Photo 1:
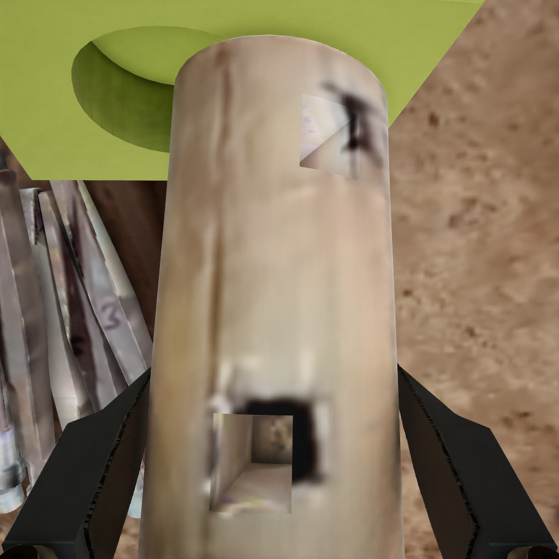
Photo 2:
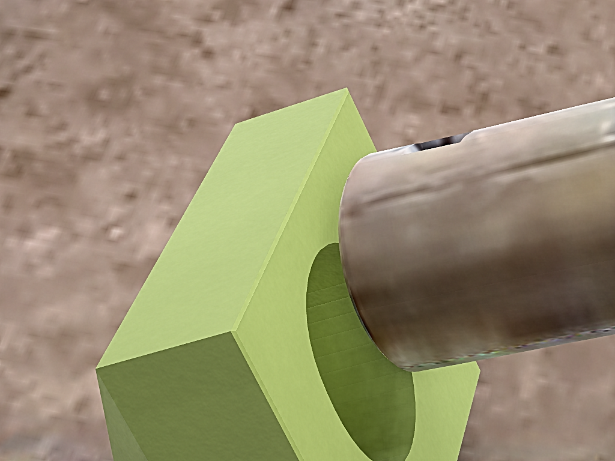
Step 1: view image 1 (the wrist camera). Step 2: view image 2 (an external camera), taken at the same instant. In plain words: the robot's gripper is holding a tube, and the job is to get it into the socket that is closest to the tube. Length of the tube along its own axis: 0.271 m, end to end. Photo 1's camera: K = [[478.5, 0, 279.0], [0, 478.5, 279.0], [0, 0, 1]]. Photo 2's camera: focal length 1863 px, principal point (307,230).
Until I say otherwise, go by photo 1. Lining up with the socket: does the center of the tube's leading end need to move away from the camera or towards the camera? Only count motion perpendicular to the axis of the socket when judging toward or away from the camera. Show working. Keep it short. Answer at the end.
Photo 1: leading end at (276,105), socket at (179,103)
Photo 2: leading end at (389,265), socket at (363,356)
Let g be the gap along the axis, d the offset away from photo 1's camera, and s the offset to the right in photo 1
s ≈ 29.8 mm
In photo 1 it looks -0.1 mm out along the axis: 0.84 g + 0.55 d - 0.06 s = -0.1
In photo 2 it looks -23.2 mm across the axis (down is positive): 0.81 d - 0.58 s = -23.2
Solving: g = 6.8 mm, d = -7.3 mm
So: away

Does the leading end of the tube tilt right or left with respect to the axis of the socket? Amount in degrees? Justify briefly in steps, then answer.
Leading end at (276,105)
50 mm back along its center line: (272,265)
If it were straight, that would be at (291,264)
The difference has a component of 18.3 px left
At about 3.55 px/mm, that's 18.3 / 3.55 = 5.2 mm
Its tail end leans asin(5.2 / 50) = 6° that way, so its leading end points right
So: right, 6°

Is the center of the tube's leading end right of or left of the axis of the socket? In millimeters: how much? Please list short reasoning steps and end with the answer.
Leading end at (276,105), socket at (179,103)
Gap along the axis ≈ 6.7 mm
Pushed straight in, it lands at (275,86)
Its miss has a component of 96.2 px right
Scale that way ≈ 3.23 px/mm
Offset = 96.2 / 3.23 = 29.8 mm
So: right, 29.8 mm

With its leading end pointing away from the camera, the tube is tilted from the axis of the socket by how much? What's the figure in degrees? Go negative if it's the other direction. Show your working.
If it were straight, the tube would be seen about 57° from end-on
It's seen about 58° from end-on
Its tail end leans 58 - 57 = 1° away from the camera, so its leading end points towards the camera
So: -1

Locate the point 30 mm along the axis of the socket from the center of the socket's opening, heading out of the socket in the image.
(183,191)

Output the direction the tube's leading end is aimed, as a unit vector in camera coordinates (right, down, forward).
[0.02, -0.98, 0.21]

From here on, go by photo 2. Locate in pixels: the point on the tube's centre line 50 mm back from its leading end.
(552,232)

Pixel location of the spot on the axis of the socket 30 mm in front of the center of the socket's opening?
(463,329)

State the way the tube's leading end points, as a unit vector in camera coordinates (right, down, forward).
[-0.87, 0.19, 0.46]

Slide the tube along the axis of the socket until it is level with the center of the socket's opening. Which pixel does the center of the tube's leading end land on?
(368,270)

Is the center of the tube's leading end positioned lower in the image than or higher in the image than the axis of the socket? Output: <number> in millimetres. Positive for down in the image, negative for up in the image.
-22.7

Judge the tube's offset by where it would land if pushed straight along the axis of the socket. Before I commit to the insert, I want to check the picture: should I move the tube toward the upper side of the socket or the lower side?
Move it toward the lower side in the picture.
